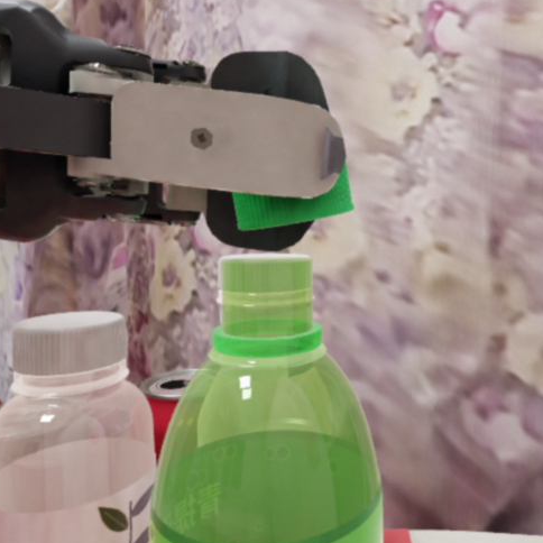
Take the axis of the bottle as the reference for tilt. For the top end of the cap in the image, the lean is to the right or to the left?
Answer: left
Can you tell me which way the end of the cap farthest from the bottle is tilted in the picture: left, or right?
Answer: Left
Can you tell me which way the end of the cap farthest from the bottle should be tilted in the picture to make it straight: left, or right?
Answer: Right
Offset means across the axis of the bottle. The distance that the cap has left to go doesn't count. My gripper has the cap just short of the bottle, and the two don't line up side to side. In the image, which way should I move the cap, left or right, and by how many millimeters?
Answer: Left, 8 mm
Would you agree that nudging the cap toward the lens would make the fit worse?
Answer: Yes
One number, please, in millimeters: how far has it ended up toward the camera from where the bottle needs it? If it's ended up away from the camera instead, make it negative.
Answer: +6 mm
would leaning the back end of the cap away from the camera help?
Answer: yes
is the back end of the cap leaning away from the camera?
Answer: no
